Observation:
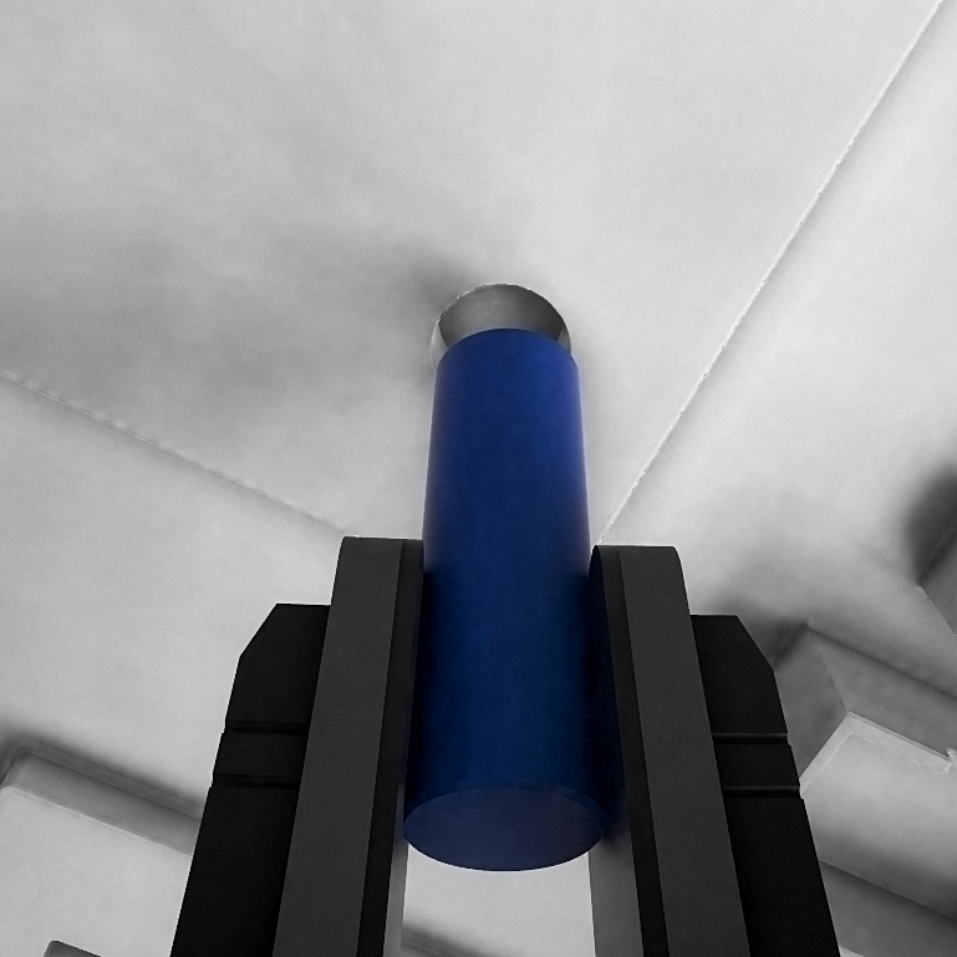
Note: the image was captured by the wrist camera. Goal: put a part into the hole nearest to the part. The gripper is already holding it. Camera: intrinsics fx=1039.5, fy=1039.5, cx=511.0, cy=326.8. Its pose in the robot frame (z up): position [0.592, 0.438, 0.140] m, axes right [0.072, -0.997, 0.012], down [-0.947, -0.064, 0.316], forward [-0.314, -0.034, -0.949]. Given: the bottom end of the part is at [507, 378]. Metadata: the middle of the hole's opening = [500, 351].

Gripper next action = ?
Tilt the part's rear end 23.3 degrees toward the viewer, pivoting on its leading end. Shift the part 0.7 mm to the left and 0.6 mm away from the viewer. Then push it straight in.
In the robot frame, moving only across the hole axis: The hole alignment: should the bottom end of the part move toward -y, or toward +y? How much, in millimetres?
+y, 0.7 mm
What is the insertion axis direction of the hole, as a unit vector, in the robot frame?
[0.00, 0.00, -1.00]
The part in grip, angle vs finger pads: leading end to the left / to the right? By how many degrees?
Right, 0.6 degrees
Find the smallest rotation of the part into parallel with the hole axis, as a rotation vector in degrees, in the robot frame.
[-1, 23, 0]
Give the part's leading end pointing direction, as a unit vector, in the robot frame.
[0.40, 0.01, -0.92]
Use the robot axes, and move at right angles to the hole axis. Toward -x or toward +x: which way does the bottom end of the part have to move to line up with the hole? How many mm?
-x, 0.7 mm
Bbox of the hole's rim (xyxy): [431, 284, 569, 414]
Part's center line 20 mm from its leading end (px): [506, 523]
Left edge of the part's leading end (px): [435, 379]
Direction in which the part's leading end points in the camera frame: [0.01, -0.67, 0.75]
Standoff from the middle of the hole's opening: 10.9 mm
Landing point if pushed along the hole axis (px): [506, 346]
